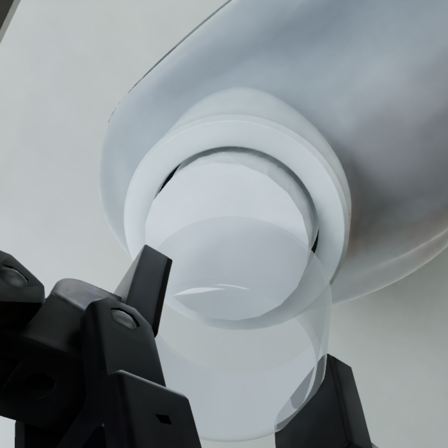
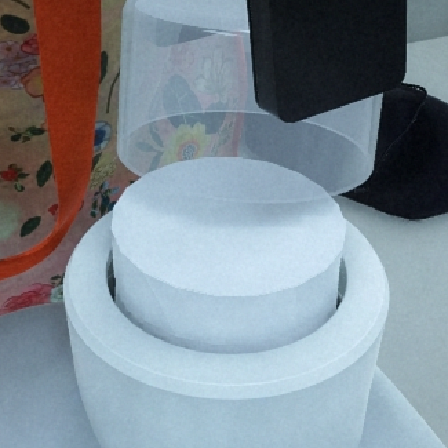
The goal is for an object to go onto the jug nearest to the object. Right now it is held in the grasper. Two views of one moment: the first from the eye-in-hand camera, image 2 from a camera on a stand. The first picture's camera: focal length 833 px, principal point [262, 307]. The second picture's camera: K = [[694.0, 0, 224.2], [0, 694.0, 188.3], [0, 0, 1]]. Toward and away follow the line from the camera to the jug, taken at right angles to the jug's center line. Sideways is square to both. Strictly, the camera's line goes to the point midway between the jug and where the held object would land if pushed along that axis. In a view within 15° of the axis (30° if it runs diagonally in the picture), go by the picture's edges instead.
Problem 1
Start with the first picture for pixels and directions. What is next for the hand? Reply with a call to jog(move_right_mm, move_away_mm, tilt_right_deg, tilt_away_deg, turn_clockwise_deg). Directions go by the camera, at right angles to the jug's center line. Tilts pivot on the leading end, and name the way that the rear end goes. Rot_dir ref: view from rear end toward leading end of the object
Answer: jog(-8.4, -9.0, -8, -7, 0)
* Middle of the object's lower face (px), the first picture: [235, 300]
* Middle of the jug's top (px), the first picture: [225, 245]
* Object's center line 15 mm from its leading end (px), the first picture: [228, 337]
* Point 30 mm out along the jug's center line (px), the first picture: [196, 292]
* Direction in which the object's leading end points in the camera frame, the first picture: [0.09, -0.55, 0.83]
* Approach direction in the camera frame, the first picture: [0.16, -0.40, 0.90]
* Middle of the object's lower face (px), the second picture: [244, 150]
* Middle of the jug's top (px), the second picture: [228, 215]
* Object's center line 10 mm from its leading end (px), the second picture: [249, 97]
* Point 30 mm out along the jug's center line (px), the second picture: [237, 51]
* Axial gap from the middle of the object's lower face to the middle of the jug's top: 5.8 mm
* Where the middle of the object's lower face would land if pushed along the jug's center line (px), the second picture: [243, 177]
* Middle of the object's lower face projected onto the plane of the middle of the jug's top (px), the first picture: [240, 291]
